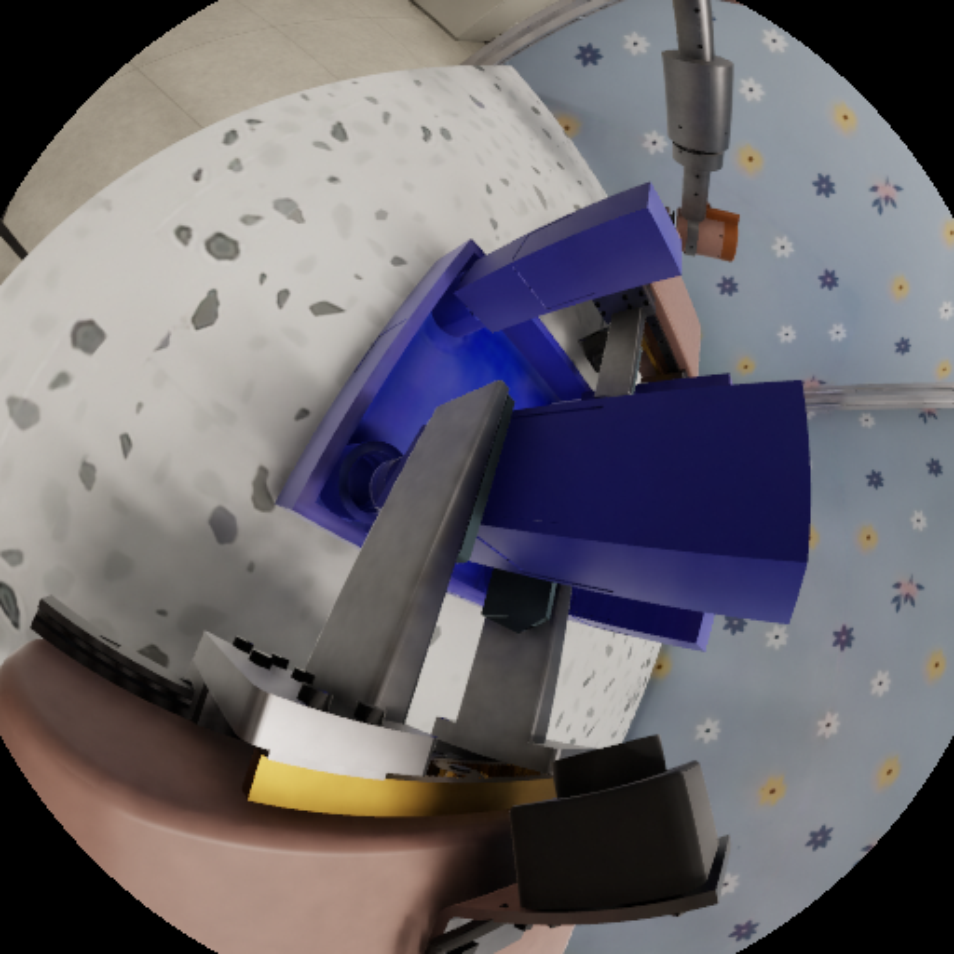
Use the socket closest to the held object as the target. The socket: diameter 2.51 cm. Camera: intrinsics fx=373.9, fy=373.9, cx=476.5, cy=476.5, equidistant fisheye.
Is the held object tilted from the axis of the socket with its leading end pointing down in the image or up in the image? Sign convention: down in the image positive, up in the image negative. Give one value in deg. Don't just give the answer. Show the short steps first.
Leading end at (392, 488)
50 mm back along its center line: (485, 494)
If it were straight, that would be at (486, 492)
The difference has a component of 2.2 px down in the image
At about 3.75 px/mm, that's 2.2 / 3.75 = 0.6 mm
Its back end leans asin(0.6 / 50) = 1° that way, so its leading end points up in the image
So: -1
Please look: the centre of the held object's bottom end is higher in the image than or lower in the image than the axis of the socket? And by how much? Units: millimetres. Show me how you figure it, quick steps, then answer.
Leading end at (392, 488), socket at (377, 482)
Gap along the axis ≈ 8.2 mm
Pushed straight in, it lands at (382, 487)
Its miss has a component of 4.5 px down in the image
Scale that way ≈ 2.58 px/mm
Offset = 4.5 / 2.58 = 1.7 mm
So: lower, 1.7 mm
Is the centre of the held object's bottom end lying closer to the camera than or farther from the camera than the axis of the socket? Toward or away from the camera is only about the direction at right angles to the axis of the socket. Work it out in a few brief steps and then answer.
Leading end at (392, 488), socket at (377, 482)
Gap along the axis ≈ 8.2 mm
Pushed straight in, it lands at (382, 487)
Its miss has a component of 5.7 px farther from the camera
Scale that way ≈ 2.26 px/mm
Offset = 5.7 / 2.26 = 2.5 mm
So: farther
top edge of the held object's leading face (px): (394, 460)
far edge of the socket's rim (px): (404, 484)
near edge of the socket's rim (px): (347, 481)
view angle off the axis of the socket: 27°
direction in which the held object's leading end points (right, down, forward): [-0.67, -0.01, 0.74]
